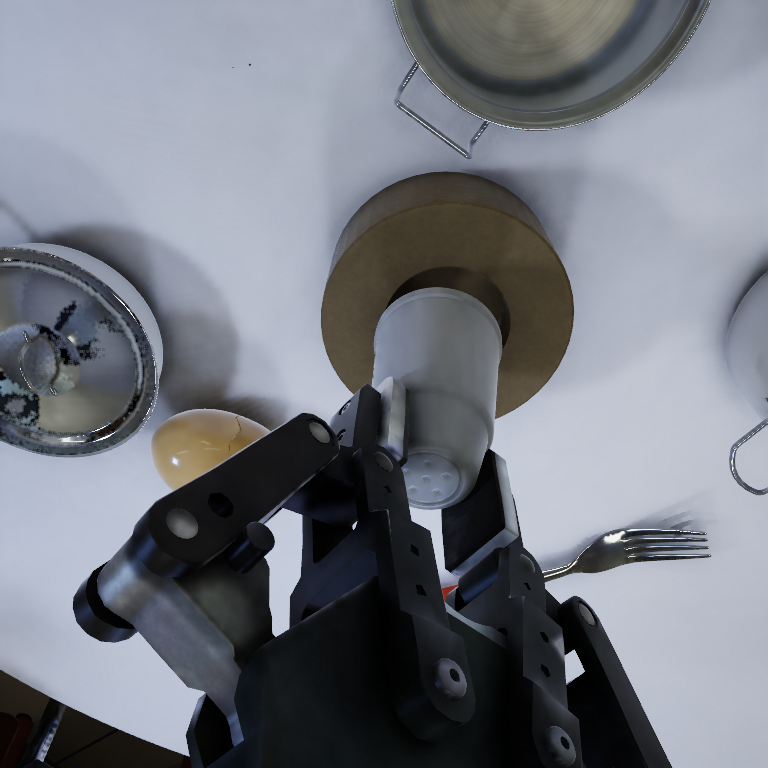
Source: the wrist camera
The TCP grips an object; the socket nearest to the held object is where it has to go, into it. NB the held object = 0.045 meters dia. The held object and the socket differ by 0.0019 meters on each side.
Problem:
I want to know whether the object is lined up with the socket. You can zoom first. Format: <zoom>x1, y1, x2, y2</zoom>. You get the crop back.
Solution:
<zoom>250, 110, 660, 520</zoom>
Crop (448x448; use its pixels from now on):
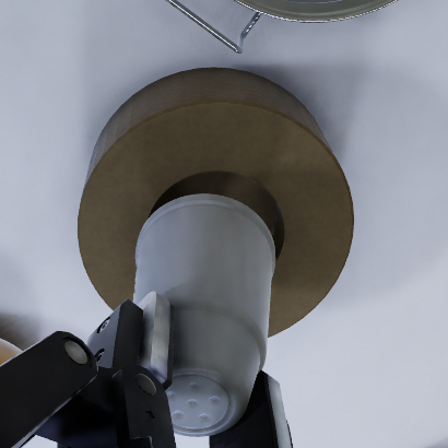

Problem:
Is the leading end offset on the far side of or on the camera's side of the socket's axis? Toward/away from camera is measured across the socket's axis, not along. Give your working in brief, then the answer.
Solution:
Leading end at [205, 253], socket at [214, 236]
Gap along the axis ≈ 19.8 mm
Pushed straight in, it lands at [202, 226]
Its miss has a component of 10.9 px towards the camera
Scale that way ≈ 2.58 px/mm
Offset = 10.9 / 2.58 = 4.2 mm
Answer: camera's side

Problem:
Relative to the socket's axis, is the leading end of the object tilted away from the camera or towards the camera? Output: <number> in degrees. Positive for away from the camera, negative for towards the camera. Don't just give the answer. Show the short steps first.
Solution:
Leading end at [205, 253]
50 mm back along its center line: [196, 351]
If it were straight, that would be at [213, 338]
The difference has a component of 11.6 px away from the camera
At about 3.04 px/mm, that's 11.6 / 3.04 = 3.8 mm
Its rear end leans asin(3.8 / 50) = 4° that way, so its leading end points towards the camera
Answer: -4

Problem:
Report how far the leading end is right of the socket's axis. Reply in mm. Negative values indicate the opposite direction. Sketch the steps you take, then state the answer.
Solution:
Leading end at [205, 253], socket at [214, 236]
Gap along the axis ≈ 19.8 mm
Pushed straight in, it lands at [202, 226]
Its miss has a component of 10.8 px left
Scale that way ≈ 2.87 px/mm
Offset = 10.8 / 2.87 = 3.8 mm
Answer: -3.8

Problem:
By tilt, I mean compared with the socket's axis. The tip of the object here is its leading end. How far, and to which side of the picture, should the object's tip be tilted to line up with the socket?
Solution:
6° to the left

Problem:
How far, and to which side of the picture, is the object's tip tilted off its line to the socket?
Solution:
6° to the right
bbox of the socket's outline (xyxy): [145, 170, 284, 296]
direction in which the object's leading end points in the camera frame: [0.11, -0.59, 0.80]
